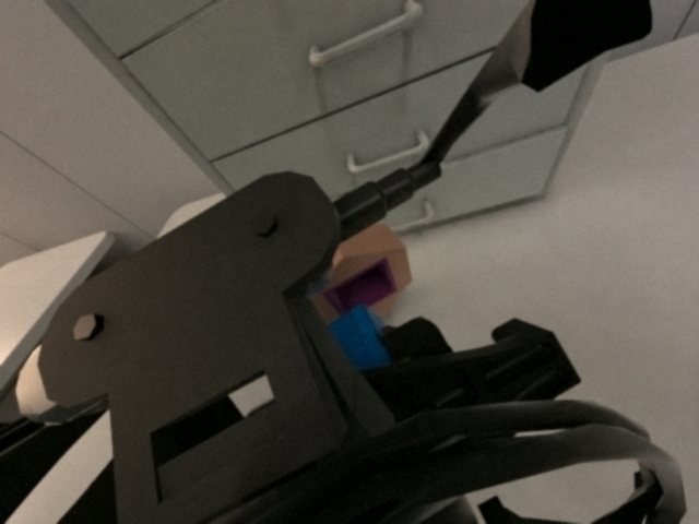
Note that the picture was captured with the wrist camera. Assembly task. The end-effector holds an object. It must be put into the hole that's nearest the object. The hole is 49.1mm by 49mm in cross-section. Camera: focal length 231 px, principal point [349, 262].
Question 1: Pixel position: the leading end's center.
[347, 326]
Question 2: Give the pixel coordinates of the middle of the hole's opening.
[363, 292]
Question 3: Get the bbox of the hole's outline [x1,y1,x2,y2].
[327, 261, 393, 317]
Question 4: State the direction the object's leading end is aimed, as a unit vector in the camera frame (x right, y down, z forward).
[-0.40, -0.72, 0.57]
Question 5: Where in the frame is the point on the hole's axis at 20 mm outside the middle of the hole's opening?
[374, 310]
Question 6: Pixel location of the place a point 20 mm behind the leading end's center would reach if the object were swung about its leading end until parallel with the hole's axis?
[357, 349]
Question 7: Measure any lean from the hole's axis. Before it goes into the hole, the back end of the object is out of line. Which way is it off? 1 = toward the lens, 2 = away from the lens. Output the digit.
2
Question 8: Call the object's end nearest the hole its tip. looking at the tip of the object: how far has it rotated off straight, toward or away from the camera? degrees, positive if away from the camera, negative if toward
-5°
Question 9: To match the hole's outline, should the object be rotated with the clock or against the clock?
with
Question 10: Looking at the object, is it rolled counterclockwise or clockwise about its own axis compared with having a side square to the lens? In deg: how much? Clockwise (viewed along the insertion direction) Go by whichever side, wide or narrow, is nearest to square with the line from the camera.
17° counterclockwise
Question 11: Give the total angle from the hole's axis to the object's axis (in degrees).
5
